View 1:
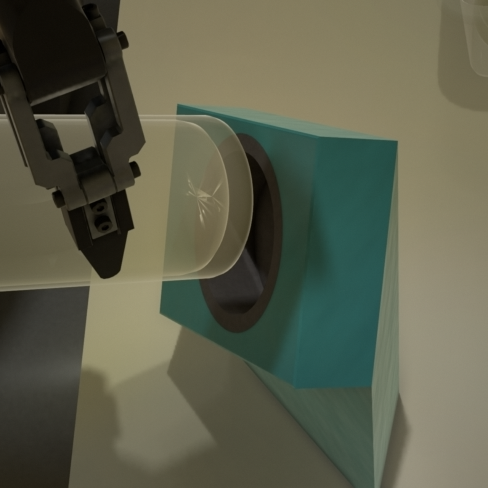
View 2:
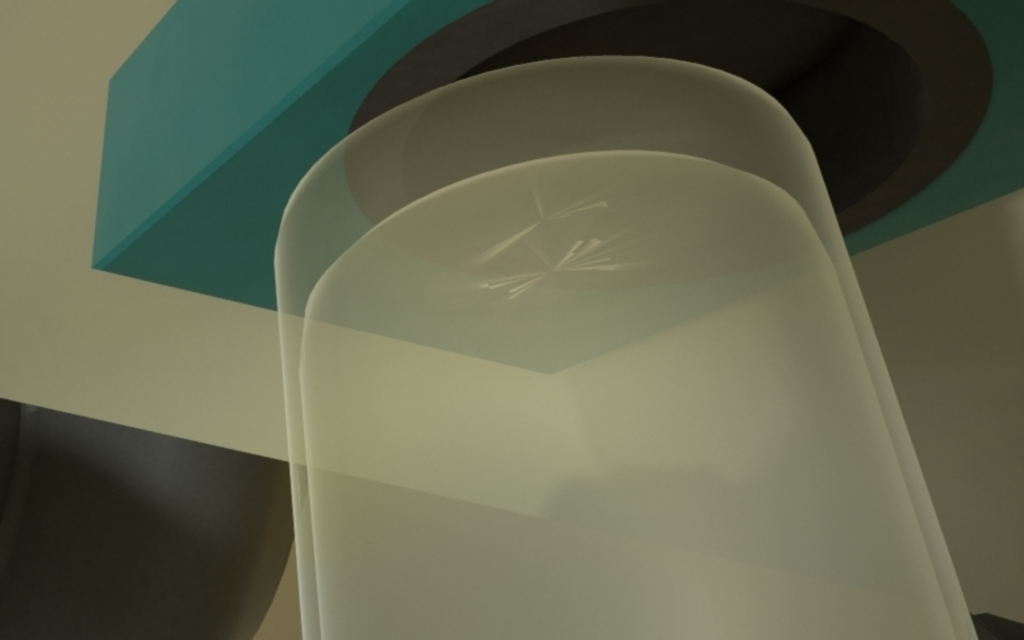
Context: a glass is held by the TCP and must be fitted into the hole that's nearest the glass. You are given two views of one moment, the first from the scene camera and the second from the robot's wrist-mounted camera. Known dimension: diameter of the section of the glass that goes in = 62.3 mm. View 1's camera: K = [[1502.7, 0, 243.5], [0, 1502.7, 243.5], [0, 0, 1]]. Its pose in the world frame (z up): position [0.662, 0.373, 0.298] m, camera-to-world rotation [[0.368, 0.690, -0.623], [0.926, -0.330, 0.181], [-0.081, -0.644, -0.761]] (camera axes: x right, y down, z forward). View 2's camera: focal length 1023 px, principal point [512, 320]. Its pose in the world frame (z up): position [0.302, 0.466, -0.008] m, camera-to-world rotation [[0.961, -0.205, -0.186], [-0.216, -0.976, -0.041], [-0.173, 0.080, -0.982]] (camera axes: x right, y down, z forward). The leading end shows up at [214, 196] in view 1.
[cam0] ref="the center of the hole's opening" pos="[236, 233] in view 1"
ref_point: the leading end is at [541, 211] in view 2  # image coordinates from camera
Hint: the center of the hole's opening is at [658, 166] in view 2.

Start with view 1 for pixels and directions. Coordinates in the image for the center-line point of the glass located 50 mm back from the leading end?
[97, 200]

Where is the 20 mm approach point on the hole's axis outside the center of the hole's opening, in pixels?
[188, 232]

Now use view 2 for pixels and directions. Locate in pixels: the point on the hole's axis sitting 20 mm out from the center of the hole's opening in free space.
[677, 317]

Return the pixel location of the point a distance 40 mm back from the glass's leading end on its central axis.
[608, 545]

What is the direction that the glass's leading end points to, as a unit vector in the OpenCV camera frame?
[-0.16, -0.90, 0.41]

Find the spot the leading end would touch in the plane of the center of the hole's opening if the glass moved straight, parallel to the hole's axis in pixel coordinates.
[537, 163]

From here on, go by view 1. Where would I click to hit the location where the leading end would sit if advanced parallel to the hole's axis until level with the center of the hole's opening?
[229, 196]

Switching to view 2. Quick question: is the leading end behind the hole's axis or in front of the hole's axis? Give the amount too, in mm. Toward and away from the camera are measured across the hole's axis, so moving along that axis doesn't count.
in front, 4.3 mm

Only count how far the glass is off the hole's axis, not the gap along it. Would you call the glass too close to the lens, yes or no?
Yes

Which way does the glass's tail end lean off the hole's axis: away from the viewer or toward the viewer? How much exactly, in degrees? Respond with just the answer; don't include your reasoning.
toward, 2.0°

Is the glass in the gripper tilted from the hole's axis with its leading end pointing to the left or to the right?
left

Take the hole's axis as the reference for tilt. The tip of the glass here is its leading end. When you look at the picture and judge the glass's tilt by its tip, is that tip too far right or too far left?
The tip is too far left.

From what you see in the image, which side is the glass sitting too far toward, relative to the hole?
The left

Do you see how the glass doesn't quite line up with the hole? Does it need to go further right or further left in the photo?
It needs to go further right.

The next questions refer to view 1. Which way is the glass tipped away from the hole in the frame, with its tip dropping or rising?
rising

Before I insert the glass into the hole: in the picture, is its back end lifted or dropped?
Dropped
